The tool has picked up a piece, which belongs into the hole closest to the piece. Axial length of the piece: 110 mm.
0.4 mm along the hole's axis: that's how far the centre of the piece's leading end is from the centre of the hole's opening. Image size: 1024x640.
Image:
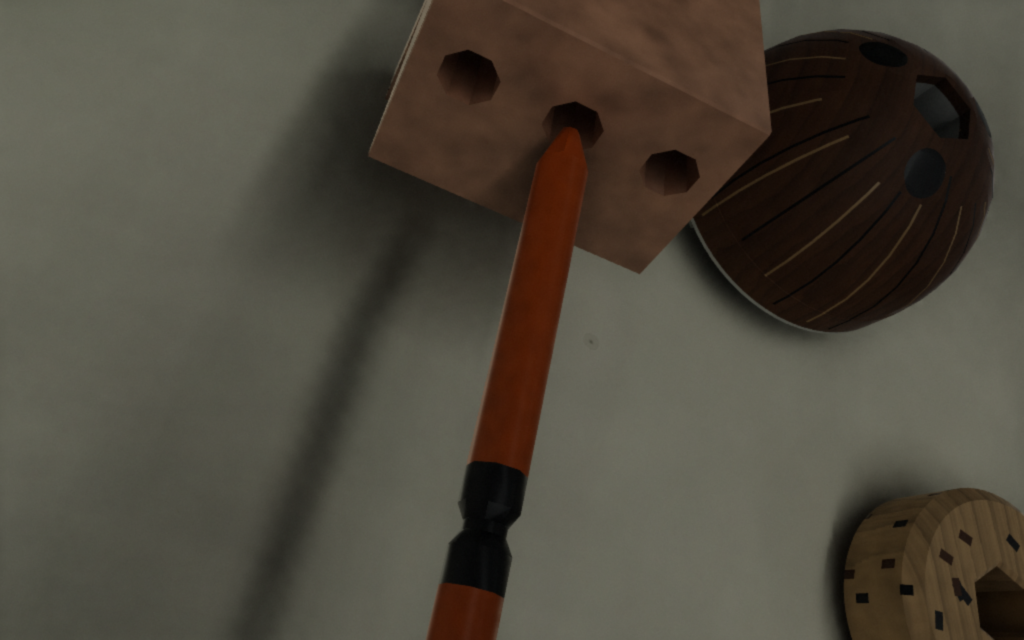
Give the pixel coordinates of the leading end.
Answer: [569, 133]
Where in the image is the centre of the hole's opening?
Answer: [572, 127]
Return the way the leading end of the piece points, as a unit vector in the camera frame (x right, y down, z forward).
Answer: [0.20, -0.88, 0.44]
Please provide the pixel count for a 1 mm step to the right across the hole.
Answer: 7.3
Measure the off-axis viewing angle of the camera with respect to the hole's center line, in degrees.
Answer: 38°
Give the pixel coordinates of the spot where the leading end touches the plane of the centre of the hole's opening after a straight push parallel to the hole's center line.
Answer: [570, 131]
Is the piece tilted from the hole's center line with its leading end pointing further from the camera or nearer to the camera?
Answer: Nearer
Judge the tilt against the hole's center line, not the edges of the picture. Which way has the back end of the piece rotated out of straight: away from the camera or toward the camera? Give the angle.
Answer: Away from the camera, 12°
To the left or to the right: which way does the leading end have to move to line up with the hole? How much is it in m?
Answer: Right, 0.0003 m
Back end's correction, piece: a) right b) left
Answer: a
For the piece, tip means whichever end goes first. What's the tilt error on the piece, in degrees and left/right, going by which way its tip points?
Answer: 3° right
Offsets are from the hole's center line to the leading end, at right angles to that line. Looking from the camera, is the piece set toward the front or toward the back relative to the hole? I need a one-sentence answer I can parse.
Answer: It is set toward the back.
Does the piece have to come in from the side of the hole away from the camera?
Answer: Yes
